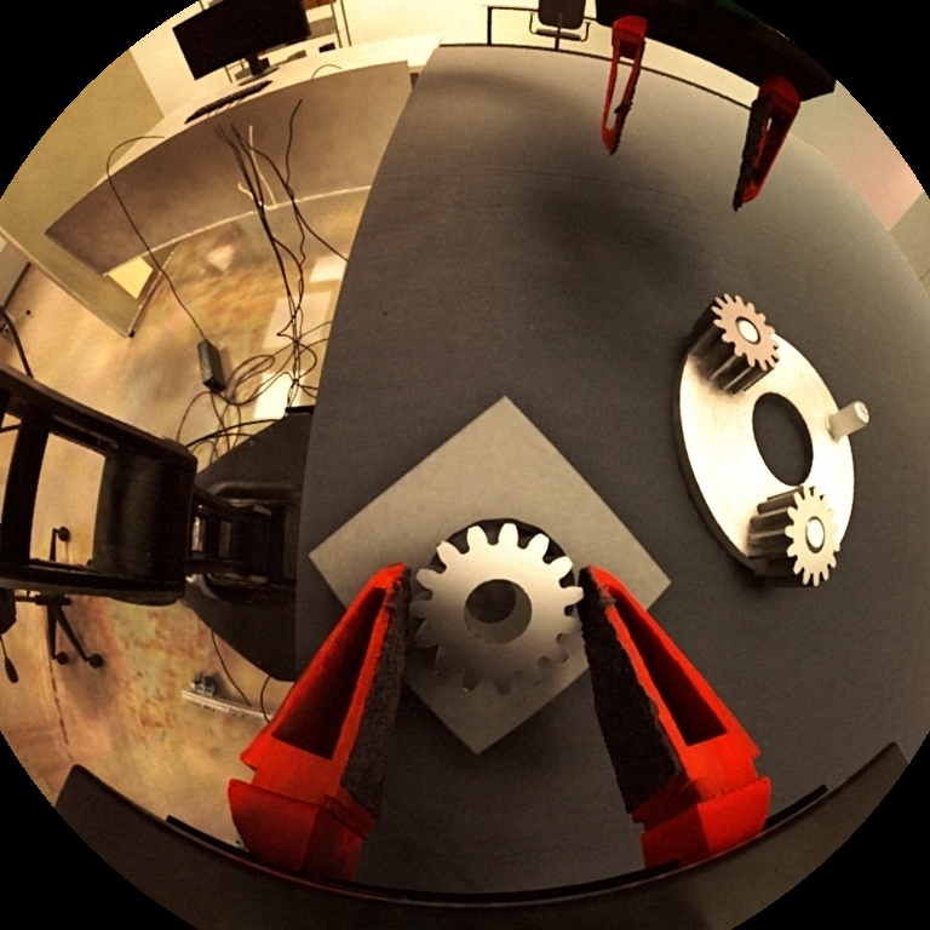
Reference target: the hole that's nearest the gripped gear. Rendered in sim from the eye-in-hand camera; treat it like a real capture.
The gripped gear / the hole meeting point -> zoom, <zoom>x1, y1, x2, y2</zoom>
<zoom>320, 480, 650, 810</zoom>
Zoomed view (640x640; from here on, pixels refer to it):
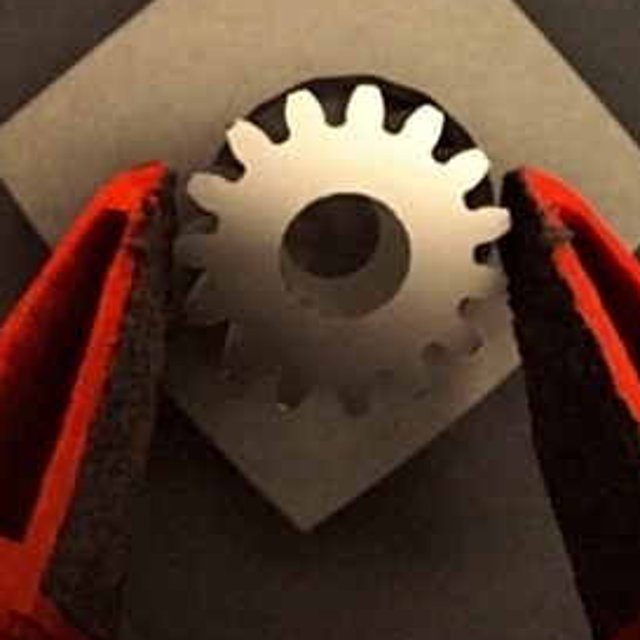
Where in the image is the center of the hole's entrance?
[350, 220]
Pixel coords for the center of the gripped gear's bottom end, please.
[330, 230]
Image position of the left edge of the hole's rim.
[200, 220]
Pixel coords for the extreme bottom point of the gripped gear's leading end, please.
[330, 360]
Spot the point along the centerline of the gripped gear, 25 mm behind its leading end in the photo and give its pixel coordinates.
[345, 255]
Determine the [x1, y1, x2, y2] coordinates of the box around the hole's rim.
[203, 75, 494, 361]
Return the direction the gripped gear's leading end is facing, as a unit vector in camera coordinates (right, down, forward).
[0.00, 0.24, 0.97]
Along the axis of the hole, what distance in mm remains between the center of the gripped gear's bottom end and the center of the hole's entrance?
Can't tell exactly from nearly end-on: roughly 0 to 12 mm. A side view would help.
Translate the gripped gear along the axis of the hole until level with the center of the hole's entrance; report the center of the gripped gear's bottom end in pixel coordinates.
[330, 229]
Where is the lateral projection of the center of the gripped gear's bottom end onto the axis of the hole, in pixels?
[351, 221]
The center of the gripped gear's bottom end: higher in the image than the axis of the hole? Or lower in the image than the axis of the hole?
lower
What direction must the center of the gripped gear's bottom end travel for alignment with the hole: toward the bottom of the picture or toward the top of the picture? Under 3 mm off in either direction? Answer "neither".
neither
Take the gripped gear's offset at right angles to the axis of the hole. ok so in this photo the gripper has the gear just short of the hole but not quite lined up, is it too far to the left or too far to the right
too far to the left
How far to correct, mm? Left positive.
-3 mm
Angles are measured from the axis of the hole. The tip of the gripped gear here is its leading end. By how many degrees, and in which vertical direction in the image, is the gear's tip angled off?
2° up
